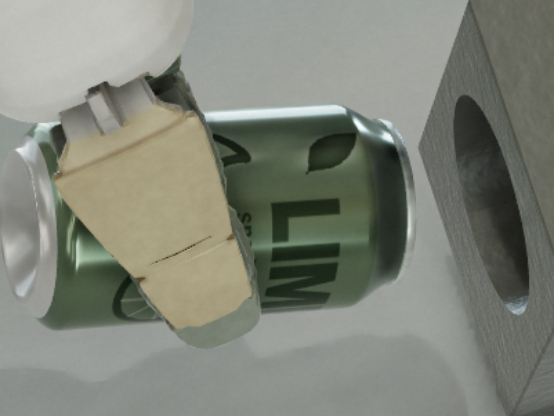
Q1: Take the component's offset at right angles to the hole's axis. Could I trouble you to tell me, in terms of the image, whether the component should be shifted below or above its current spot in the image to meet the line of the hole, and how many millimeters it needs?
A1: Below, 8.9 mm
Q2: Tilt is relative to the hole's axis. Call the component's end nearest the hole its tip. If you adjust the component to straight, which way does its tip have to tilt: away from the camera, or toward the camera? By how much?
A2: Toward the camera, 8.1 degrees
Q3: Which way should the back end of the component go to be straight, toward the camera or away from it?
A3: Away from the camera, by 8.1°.
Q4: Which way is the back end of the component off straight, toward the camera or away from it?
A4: Toward the camera, by 8.1°.
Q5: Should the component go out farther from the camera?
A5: No
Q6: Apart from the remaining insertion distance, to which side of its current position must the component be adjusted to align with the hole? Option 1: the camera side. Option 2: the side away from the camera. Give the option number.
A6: 1
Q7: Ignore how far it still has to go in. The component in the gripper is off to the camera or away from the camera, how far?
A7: Away from the camera, 21.5 mm.
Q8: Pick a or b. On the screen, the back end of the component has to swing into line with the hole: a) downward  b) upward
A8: a
